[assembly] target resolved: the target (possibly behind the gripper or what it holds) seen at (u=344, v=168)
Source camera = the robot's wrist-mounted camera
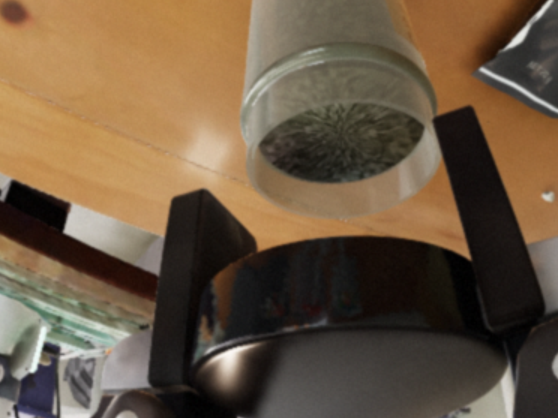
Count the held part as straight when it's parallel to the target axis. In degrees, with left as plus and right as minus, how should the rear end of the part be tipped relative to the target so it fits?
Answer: -2°

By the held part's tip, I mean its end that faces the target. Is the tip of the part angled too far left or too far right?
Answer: Too far right

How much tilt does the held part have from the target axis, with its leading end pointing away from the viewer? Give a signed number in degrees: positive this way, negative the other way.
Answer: 9

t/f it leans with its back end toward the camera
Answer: true

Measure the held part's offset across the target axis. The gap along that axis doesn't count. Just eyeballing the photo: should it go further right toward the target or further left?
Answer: It should go further right.

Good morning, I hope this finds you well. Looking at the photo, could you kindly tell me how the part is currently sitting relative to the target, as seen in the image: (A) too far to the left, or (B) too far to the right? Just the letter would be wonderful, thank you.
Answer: A

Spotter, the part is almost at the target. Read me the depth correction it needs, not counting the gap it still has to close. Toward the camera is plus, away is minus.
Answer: -6.6 mm

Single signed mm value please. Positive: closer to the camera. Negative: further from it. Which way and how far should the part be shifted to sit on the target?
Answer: -6.6

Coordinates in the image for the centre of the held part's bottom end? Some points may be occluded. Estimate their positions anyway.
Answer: (347, 321)

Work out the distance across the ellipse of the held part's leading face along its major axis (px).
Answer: 293

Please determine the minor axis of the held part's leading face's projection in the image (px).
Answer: 139

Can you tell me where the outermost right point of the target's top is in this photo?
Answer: (441, 156)

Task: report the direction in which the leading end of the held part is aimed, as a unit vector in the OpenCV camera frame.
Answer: [0.02, -0.58, 0.82]

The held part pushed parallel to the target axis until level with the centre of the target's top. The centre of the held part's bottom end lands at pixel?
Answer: (331, 149)

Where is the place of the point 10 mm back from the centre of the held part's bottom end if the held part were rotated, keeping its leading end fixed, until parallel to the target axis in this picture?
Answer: (352, 383)

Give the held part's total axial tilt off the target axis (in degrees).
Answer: 9
